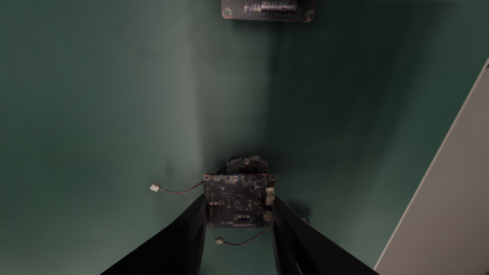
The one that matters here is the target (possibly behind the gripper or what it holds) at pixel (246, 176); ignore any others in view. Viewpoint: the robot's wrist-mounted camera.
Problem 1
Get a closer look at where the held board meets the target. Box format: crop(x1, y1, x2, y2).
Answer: crop(180, 130, 300, 250)
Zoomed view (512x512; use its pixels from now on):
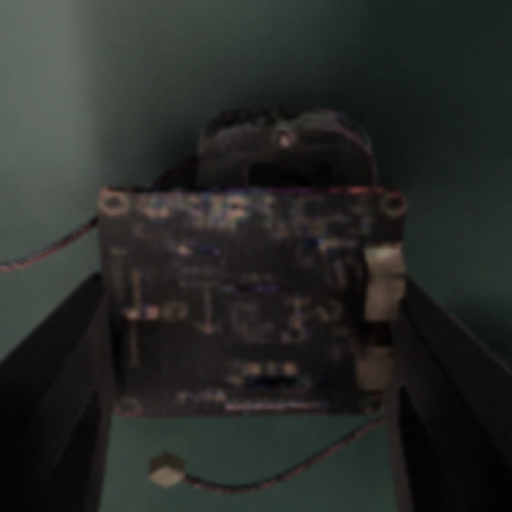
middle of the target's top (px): (284, 199)
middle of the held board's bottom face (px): (250, 302)
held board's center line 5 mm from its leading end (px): (250, 330)
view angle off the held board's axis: 43°
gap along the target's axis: 11 mm
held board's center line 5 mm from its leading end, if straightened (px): (250, 331)
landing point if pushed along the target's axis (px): (250, 246)
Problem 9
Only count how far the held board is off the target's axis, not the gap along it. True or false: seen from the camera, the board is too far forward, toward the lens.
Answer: False
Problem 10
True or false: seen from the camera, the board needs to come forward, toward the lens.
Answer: True
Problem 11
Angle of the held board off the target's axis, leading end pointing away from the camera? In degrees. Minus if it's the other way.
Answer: 1
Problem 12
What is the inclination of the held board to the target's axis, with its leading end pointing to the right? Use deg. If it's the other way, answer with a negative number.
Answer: -1
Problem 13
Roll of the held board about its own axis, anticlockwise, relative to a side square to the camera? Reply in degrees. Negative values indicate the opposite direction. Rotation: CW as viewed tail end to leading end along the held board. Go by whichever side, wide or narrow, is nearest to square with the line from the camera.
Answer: -1
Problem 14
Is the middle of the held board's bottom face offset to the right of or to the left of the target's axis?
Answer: left
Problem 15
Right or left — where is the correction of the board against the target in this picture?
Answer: Right
